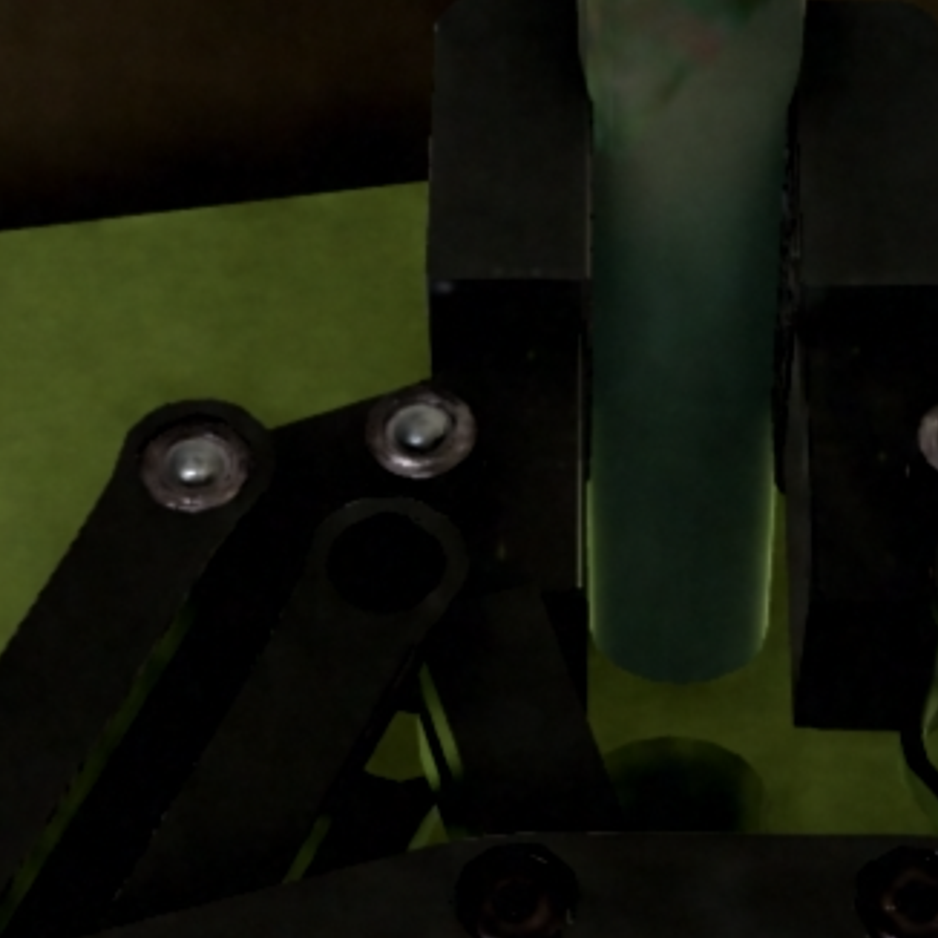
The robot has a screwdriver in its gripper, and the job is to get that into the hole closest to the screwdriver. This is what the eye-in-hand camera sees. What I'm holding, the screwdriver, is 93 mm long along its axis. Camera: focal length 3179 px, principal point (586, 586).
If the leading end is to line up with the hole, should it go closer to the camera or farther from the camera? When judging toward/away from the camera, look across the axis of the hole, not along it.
Closer
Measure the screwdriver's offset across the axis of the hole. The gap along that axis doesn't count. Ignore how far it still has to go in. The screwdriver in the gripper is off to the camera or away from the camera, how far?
Away from the camera, 1 mm.
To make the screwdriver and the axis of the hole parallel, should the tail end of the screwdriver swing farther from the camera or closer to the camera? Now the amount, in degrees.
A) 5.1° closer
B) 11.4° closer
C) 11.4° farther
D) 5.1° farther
A
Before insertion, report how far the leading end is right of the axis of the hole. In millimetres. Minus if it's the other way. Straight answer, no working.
0
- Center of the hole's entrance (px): (672, 805)
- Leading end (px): (678, 640)
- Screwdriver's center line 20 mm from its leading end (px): (684, 347)
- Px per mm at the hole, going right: 16.9
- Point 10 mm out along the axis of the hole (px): (675, 687)
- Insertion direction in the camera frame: [0.00, 0.72, 0.69]
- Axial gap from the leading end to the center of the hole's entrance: 13 mm
